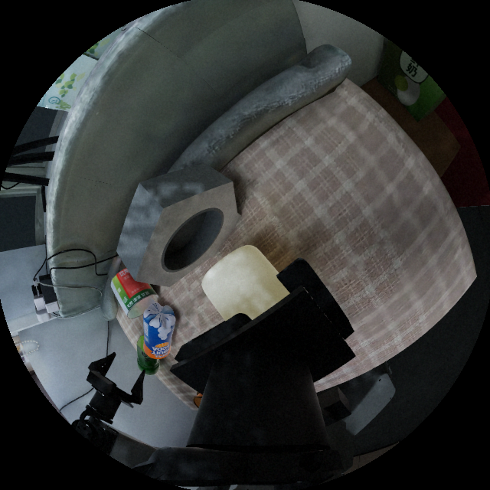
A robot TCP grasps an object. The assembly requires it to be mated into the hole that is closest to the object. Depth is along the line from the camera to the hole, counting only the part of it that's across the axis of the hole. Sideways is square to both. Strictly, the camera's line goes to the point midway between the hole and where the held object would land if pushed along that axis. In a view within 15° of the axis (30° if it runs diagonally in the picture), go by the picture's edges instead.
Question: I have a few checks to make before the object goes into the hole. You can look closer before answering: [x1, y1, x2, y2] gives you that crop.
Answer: [130, 160, 320, 350]
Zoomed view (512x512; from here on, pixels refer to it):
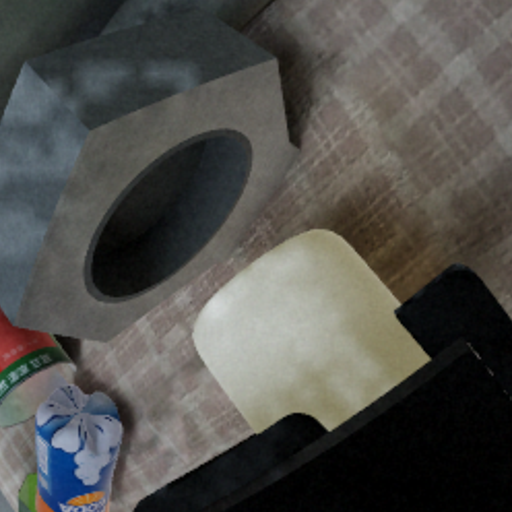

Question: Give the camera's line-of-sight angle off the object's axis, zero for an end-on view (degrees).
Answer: 77

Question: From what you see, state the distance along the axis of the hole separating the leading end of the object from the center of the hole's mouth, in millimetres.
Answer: 37.0

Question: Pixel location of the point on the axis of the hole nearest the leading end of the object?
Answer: (241,286)

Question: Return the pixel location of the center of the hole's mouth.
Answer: (174,222)

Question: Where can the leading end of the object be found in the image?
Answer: (260,281)

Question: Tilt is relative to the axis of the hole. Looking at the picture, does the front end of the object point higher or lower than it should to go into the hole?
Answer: higher

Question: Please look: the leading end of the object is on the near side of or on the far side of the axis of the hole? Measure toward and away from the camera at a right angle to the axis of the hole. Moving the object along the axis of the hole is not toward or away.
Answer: Far side

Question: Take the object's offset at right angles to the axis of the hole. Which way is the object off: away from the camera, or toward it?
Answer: away

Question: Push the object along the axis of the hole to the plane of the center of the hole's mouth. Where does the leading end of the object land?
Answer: (197,222)
